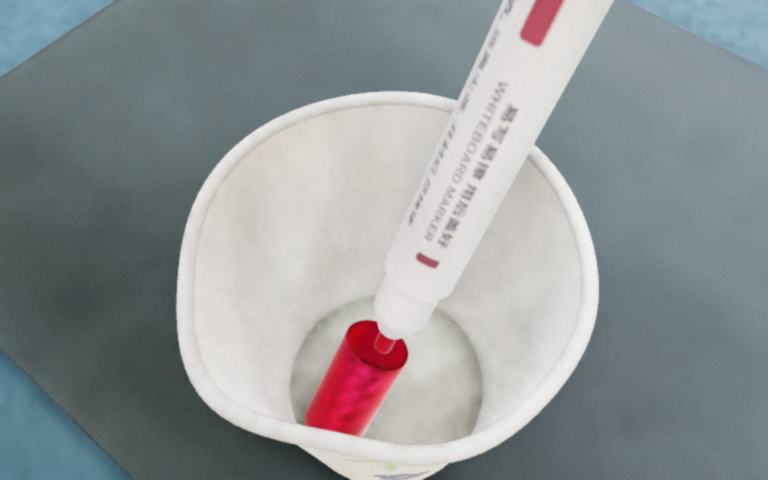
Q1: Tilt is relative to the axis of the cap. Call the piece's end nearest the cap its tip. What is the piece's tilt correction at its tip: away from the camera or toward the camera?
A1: The tip needs 5.6° toward the camera.
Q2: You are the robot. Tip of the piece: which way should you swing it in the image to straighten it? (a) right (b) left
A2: b
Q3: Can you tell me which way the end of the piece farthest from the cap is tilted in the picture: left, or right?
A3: Left
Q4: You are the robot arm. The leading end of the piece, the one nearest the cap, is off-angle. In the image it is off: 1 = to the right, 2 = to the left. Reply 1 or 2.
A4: 1
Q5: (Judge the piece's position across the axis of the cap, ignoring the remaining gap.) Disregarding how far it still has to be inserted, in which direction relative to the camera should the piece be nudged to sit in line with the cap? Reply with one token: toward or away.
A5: away
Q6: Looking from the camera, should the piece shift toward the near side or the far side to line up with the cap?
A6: Far side
